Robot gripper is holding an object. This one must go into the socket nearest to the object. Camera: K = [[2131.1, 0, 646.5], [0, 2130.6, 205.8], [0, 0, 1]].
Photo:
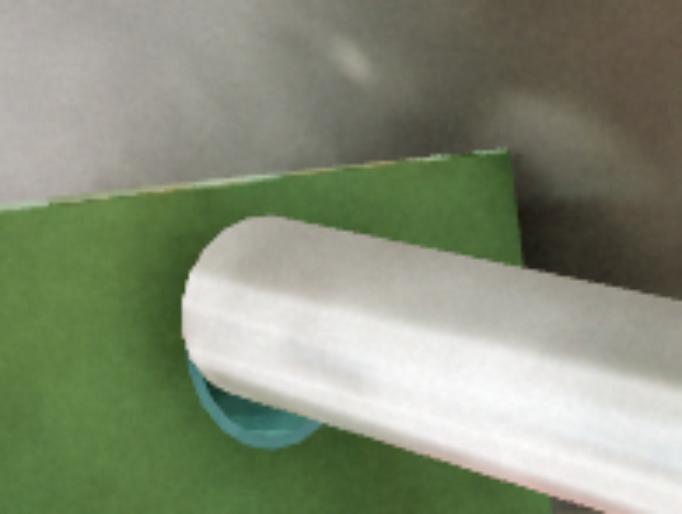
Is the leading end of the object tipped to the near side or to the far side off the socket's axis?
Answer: Far side
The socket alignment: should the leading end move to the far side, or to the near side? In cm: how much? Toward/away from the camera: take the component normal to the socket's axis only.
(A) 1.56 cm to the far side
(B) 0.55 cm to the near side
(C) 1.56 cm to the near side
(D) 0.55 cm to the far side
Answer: D
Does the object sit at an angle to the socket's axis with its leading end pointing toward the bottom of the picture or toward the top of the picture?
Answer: Up
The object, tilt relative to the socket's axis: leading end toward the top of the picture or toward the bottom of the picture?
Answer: Up
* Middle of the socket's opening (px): (272, 335)
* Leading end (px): (248, 302)
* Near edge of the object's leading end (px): (169, 303)
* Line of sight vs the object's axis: 35.6 deg
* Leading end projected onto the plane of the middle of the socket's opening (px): (212, 304)
